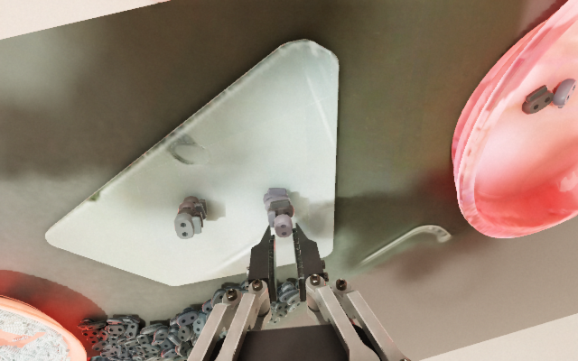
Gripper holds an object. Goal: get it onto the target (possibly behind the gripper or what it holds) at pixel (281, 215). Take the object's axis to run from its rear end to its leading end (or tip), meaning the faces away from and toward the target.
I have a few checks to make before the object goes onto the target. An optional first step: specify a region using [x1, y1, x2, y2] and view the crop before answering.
[240, 160, 340, 260]
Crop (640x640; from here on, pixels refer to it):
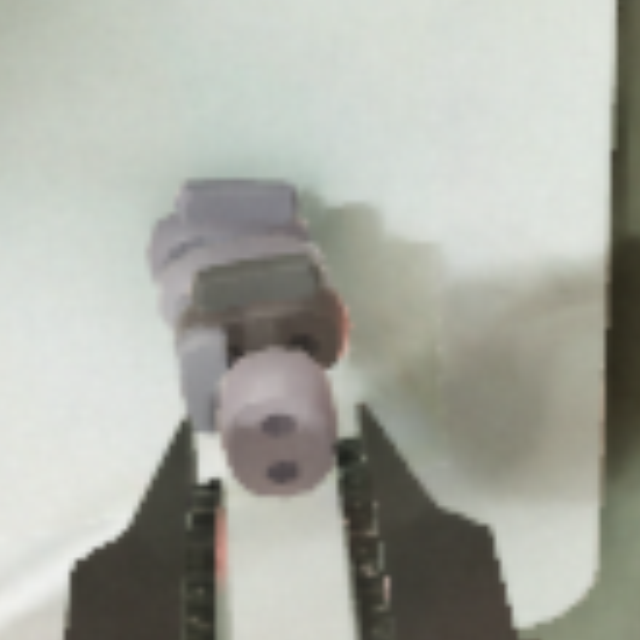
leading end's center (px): (276, 400)
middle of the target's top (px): (266, 353)
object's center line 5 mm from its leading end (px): (279, 434)
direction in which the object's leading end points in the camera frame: [-0.08, -0.66, 0.74]
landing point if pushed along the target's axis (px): (265, 353)
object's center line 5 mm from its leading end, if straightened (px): (283, 429)
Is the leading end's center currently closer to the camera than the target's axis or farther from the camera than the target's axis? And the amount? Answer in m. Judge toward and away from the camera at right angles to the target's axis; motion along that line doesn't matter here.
0.000 m
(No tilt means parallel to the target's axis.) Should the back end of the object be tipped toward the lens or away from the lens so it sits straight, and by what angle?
Toward the lens, 8°
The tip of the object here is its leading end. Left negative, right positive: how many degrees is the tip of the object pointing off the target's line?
7°
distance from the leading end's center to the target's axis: 0.000 m
